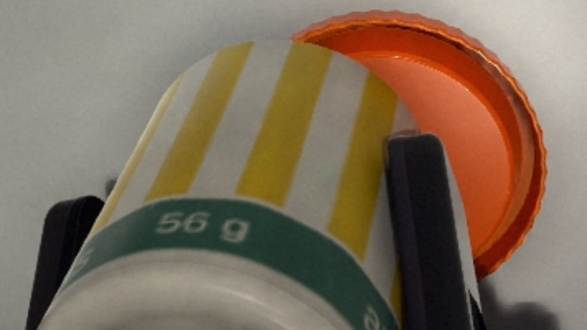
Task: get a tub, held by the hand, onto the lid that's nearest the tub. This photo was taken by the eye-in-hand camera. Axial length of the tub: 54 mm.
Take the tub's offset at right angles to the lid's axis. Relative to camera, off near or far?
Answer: Far
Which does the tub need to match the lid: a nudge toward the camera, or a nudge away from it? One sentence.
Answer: It needs a nudge toward the camera.
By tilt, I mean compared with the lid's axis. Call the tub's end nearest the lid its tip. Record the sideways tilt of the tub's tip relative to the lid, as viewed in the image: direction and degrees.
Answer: Right, 2°
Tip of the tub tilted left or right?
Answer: Right
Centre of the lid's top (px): (379, 175)
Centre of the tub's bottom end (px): (283, 177)
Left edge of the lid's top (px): (248, 153)
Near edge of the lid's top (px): (400, 52)
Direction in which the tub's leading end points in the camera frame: [0.18, -0.30, 0.94]
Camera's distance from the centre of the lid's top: 13.2 cm
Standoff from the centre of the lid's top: 2 mm
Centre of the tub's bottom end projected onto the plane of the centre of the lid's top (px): (285, 169)
